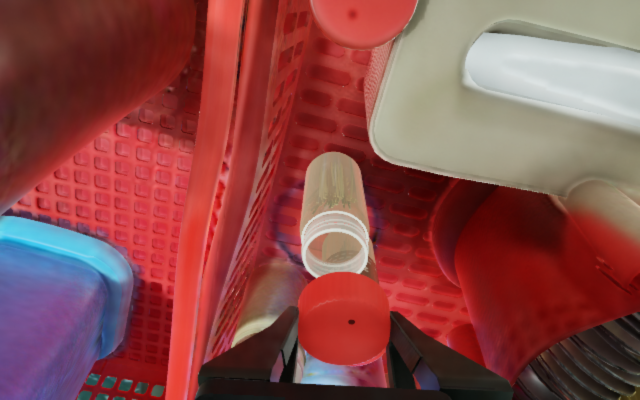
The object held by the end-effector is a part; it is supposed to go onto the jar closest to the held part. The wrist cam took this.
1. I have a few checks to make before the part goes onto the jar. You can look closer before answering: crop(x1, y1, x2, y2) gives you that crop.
crop(210, 180, 420, 390)
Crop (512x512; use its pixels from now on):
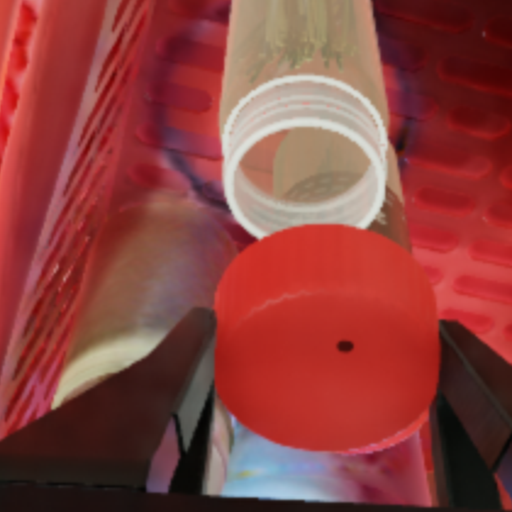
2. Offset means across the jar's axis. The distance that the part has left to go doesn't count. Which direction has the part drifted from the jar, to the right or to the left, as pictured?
It has drifted to the right.
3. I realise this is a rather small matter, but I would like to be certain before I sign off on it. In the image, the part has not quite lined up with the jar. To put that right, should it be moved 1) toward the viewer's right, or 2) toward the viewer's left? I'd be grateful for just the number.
2
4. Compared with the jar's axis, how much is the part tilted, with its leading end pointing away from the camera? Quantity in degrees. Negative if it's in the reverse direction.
0
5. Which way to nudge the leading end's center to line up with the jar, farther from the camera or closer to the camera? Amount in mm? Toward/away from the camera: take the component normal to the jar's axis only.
Closer, 9 mm
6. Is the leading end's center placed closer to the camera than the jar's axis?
No
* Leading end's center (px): (324, 310)
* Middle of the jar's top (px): (305, 188)
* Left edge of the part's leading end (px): (213, 312)
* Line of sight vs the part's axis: 43°
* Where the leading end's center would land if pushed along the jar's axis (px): (320, 221)
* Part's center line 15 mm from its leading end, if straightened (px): (327, 369)
